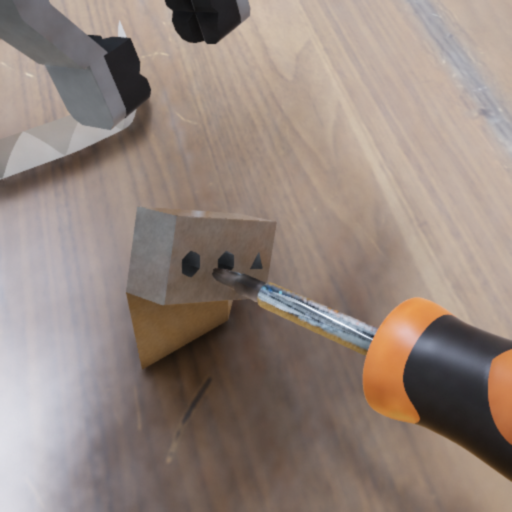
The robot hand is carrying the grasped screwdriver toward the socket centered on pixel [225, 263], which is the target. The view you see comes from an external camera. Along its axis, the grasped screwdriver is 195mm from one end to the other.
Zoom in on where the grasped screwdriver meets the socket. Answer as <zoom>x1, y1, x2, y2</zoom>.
<zoom>130, 190, 300, 360</zoom>
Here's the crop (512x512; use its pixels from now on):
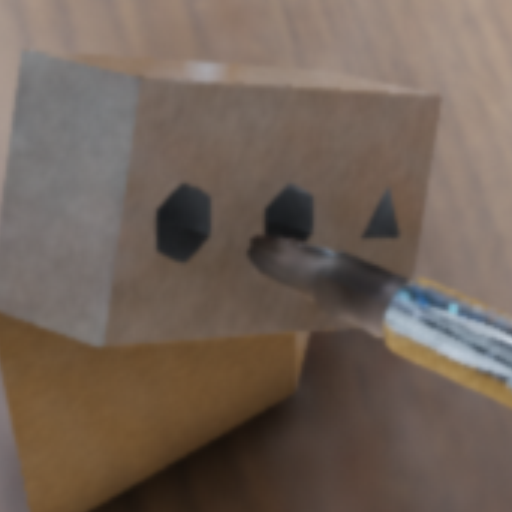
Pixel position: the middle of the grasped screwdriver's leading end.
[254, 245]
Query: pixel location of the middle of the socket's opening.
[289, 221]
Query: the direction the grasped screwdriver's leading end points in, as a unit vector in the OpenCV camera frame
[-0.70, -0.28, 0.65]
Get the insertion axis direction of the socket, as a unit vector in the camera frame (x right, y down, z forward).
[-0.76, -0.20, 0.62]
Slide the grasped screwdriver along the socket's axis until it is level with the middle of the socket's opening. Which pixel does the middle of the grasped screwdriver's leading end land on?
[227, 237]
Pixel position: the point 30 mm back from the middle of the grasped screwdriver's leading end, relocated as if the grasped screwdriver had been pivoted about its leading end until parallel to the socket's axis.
[464, 307]
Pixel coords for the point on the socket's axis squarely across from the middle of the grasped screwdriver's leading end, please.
[315, 229]
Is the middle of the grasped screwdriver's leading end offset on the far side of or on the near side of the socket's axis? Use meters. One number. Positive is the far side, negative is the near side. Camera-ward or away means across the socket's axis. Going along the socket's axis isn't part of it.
-0.009
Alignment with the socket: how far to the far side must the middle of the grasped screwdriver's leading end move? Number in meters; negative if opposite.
0.009
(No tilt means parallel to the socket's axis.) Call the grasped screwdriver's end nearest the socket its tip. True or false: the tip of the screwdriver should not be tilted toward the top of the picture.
True
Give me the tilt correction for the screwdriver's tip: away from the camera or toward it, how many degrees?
Toward the camera, 2.2°
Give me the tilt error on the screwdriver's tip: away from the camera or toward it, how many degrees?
Away from the camera, 2.2°
